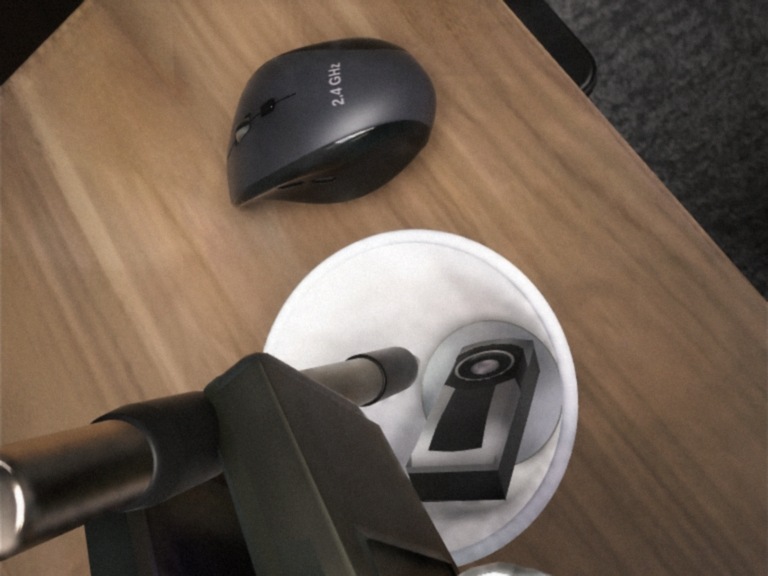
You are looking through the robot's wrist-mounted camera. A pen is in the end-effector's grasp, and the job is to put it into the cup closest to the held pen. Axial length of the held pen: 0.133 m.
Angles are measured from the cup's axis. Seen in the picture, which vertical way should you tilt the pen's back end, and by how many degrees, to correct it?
Up, 5°

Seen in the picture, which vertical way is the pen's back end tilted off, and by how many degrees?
Down, 5°

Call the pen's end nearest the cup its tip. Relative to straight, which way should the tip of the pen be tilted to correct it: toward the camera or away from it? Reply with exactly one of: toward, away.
toward

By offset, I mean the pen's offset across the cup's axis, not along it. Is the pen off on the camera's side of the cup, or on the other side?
the camera's side

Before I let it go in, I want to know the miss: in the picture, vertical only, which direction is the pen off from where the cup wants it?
Up

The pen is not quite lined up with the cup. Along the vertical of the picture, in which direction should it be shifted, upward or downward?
Downward
